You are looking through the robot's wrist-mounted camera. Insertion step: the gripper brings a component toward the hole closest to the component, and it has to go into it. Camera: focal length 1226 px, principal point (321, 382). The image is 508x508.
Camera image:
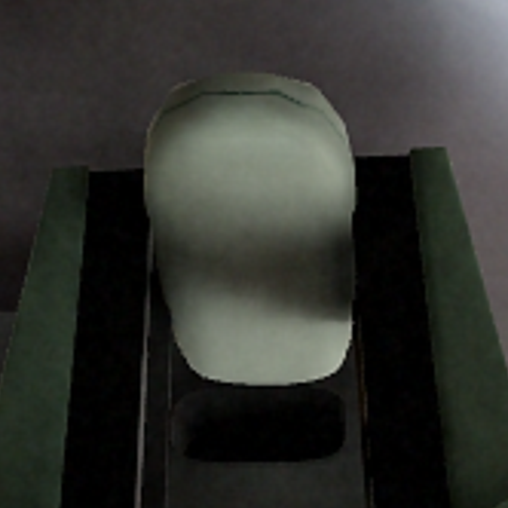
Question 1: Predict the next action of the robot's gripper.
Tilt the component's tail end 4° farther from the camera, pivoting on its leading end. Shift the component 2 mm left and 4 mm closer to the camera. Then push it straight in.
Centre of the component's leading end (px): (268, 373)
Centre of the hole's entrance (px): (258, 423)
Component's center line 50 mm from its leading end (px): (245, 144)
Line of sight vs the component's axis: 31°
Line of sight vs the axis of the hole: 33°
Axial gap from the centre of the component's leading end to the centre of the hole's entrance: 7 mm
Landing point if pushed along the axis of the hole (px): (271, 398)
